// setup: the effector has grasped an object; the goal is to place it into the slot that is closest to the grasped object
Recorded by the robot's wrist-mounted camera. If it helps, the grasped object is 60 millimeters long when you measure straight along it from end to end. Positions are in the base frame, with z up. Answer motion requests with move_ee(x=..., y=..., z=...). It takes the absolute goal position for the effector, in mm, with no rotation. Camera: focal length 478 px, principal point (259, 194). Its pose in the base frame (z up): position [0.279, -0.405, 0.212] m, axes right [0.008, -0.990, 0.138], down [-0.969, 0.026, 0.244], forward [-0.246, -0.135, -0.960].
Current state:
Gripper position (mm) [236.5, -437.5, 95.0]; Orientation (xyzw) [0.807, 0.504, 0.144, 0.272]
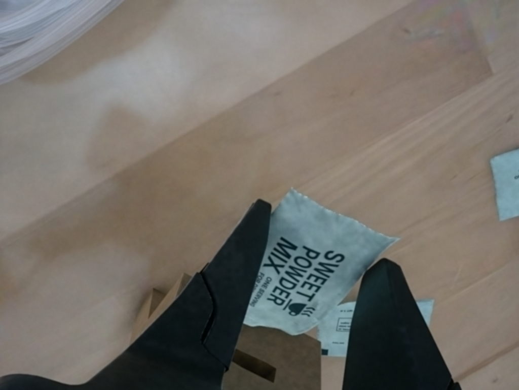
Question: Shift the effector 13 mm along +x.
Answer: move_ee(x=249.5, y=-437.5, z=95.0)
